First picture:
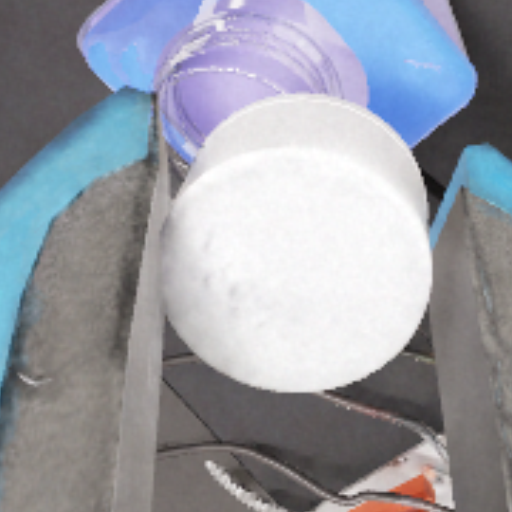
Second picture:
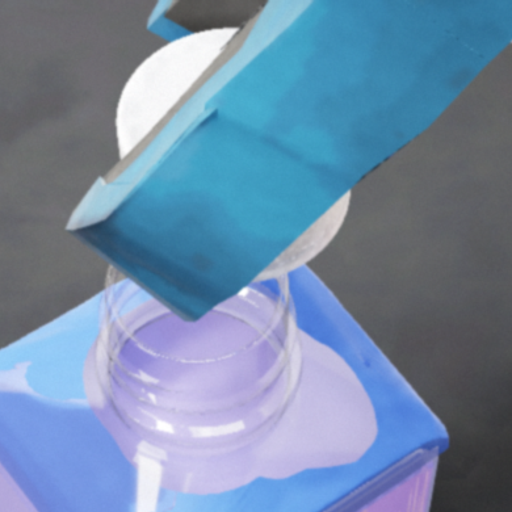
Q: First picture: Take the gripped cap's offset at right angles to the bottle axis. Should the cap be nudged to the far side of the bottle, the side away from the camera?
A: No

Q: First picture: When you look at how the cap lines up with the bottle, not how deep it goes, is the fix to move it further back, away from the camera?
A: No

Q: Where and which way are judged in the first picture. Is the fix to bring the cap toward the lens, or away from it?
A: Toward the lens, 1 mm.

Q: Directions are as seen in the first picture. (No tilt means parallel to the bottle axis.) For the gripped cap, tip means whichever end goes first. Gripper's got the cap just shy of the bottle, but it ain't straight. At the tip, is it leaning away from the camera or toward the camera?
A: Away

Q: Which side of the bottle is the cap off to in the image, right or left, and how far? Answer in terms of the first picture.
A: Right, 16 mm

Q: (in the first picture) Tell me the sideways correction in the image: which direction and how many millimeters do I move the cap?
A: Left, 16 mm

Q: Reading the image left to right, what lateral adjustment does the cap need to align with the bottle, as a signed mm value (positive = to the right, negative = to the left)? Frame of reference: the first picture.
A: -16 mm

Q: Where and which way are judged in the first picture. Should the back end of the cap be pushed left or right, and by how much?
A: Right, 2°

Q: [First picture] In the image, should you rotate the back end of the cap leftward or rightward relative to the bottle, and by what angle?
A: Rightward, 2°

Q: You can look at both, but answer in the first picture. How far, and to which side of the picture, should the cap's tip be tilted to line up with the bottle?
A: 2° to the left
